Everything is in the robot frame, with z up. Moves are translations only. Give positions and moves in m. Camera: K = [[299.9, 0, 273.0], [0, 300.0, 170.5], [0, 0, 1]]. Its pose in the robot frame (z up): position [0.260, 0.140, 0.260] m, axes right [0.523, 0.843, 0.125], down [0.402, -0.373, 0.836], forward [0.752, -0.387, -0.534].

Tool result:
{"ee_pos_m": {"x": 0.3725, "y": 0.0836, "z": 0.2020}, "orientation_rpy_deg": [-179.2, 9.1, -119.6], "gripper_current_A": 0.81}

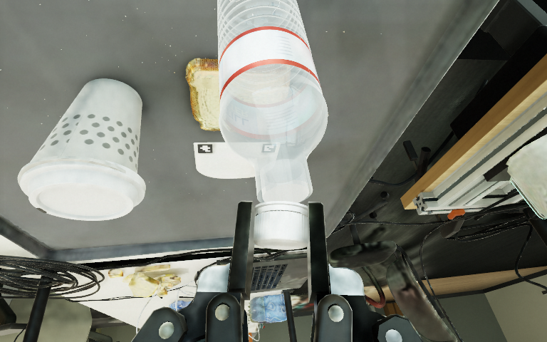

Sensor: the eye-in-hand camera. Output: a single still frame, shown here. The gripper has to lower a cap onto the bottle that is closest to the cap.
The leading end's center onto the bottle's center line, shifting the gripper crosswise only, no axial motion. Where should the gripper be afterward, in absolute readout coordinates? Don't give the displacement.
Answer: {"x": 0.3709, "y": 0.0875, "z": 0.2020}
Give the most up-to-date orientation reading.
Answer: [-179.2, 9.1, -119.6]
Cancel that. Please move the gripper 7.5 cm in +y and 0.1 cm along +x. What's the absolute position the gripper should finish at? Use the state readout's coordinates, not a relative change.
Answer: {"x": 0.3735, "y": 0.1586, "z": 0.2020}
